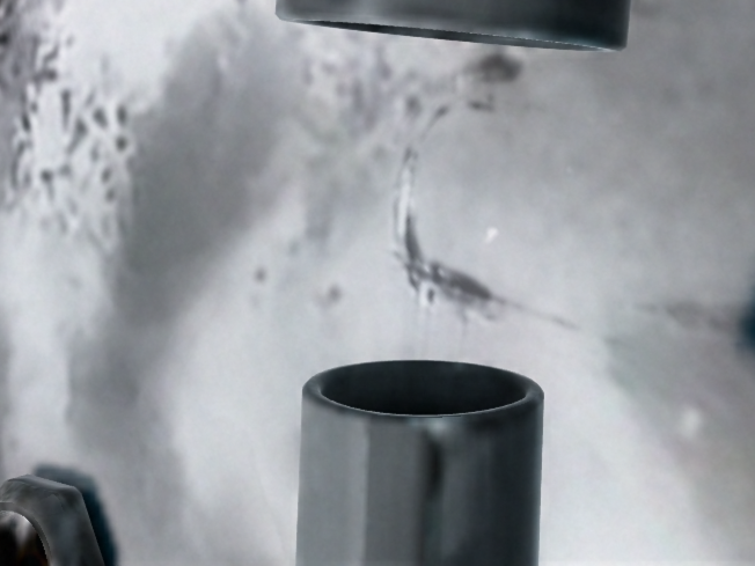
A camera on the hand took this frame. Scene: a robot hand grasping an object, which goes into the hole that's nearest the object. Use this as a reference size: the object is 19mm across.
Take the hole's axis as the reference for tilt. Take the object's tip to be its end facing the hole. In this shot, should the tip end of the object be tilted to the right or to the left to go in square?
It should be tilted to the right.
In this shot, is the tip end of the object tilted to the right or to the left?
It's tilted to the left.
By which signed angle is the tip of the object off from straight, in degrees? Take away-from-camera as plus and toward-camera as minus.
+4.1°
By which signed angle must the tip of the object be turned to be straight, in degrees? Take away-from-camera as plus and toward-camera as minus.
-4.1°
